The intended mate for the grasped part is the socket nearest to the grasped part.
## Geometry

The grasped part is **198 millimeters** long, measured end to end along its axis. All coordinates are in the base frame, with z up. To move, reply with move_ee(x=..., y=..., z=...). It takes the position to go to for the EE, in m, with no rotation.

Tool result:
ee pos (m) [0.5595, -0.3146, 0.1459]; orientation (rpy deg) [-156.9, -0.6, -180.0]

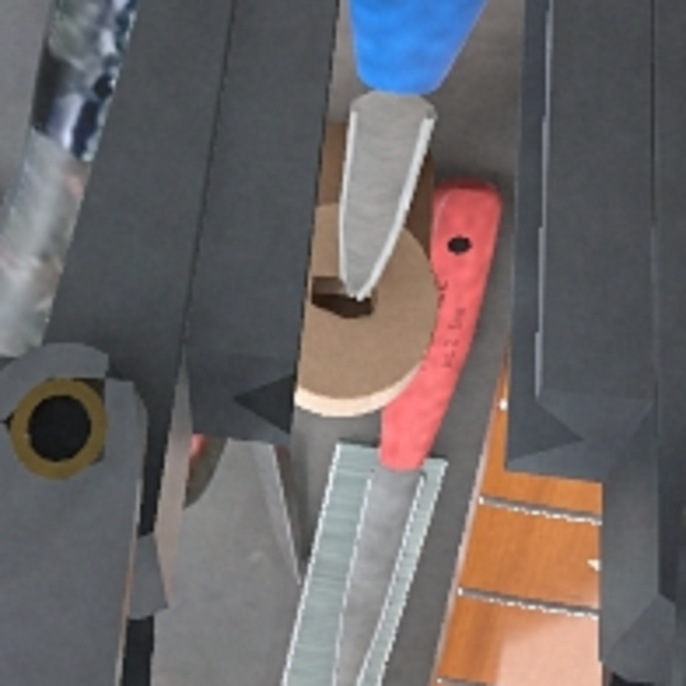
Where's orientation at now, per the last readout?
[-156.9, -0.6, -180.0]
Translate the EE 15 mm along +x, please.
move_ee(x=0.5745, y=-0.3146, z=0.1459)
